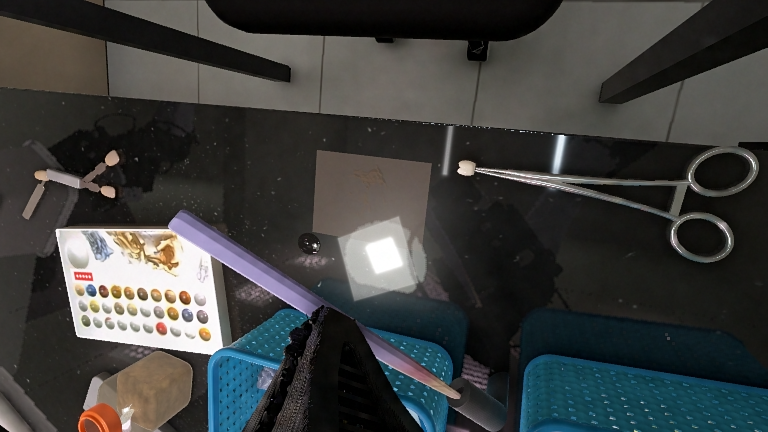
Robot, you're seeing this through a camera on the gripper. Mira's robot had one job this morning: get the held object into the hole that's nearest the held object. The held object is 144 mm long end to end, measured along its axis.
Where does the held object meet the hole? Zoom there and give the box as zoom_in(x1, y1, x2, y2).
zoom_in(400, 332, 500, 432)
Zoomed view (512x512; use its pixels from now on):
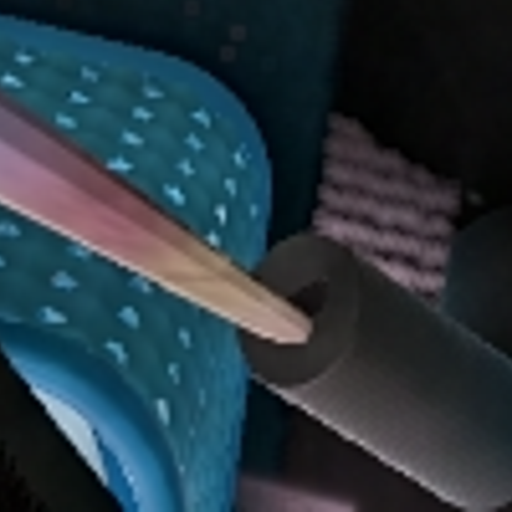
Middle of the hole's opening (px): (297, 308)
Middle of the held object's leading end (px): (302, 337)
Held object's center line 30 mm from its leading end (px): (81, 198)
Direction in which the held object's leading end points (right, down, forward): [0.70, 0.58, 0.42]
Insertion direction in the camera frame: [0.69, 0.59, 0.42]
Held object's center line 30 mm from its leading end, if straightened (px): (84, 194)
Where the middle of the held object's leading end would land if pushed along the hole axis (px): (312, 344)
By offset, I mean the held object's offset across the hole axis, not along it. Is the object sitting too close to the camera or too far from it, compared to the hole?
Too close
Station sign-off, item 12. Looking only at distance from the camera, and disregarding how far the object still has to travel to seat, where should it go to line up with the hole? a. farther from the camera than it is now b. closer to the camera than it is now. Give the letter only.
a
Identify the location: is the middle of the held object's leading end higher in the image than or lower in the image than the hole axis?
Lower
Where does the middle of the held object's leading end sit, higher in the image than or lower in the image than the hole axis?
Lower
